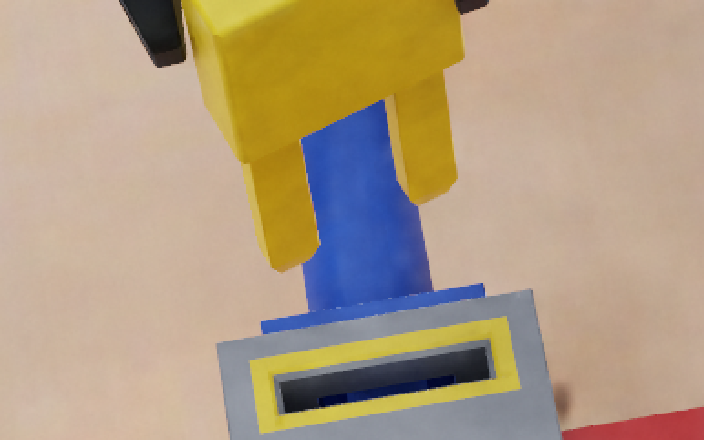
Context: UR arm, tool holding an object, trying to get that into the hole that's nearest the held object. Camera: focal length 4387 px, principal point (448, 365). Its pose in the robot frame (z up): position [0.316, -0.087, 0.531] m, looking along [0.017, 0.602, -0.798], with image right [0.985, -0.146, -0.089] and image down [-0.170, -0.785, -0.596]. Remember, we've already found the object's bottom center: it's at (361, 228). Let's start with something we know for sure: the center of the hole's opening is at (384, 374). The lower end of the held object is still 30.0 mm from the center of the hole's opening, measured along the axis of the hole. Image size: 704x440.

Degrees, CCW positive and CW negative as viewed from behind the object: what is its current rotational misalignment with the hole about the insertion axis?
19°

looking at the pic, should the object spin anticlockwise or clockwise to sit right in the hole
clockwise

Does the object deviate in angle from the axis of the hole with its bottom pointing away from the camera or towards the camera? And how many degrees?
away, 7 degrees

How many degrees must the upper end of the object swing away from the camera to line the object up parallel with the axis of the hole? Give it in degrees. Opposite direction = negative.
7

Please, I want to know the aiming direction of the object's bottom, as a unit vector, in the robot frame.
[0.00, 0.12, -0.99]

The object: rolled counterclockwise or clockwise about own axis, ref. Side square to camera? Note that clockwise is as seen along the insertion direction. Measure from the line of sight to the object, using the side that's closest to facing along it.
counterclockwise

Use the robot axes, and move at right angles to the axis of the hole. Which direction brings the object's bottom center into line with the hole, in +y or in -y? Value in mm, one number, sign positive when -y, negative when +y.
0.3

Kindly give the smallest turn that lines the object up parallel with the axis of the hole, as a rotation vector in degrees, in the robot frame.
[-7, 0, 0]

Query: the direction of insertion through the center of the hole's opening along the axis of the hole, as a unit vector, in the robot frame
[0.00, 0.00, -1.00]

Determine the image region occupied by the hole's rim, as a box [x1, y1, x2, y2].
[272, 336, 495, 413]

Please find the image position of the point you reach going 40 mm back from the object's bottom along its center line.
(330, 49)

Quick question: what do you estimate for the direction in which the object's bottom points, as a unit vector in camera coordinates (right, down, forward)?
[0.07, 0.49, 0.87]

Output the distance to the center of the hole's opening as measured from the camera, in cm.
56.8 cm

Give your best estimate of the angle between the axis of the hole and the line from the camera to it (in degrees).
37 degrees

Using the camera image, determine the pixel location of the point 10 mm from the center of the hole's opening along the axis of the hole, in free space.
(376, 327)

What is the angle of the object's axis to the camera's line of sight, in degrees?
32 degrees

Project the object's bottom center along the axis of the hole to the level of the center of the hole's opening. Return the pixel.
(386, 372)

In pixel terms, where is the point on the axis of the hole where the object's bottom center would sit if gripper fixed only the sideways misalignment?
(359, 230)
